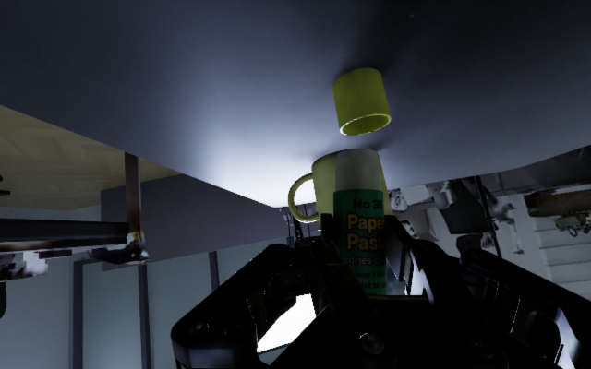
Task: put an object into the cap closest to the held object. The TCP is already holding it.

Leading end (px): (356, 154)
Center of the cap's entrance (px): (365, 125)
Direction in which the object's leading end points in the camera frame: [0.02, -0.98, 0.18]
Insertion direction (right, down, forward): [-0.15, -0.97, 0.18]
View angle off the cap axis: 70°
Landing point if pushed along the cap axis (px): (352, 133)
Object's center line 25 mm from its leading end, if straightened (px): (364, 193)
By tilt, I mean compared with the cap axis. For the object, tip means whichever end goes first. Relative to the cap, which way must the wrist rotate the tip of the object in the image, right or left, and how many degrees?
Left, 9 degrees
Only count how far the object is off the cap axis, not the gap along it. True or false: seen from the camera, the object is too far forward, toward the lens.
False
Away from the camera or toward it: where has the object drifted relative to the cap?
Away from it
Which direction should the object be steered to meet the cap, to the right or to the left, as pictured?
It should be steered to the right.
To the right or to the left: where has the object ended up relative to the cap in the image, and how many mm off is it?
To the left, 8.2 mm
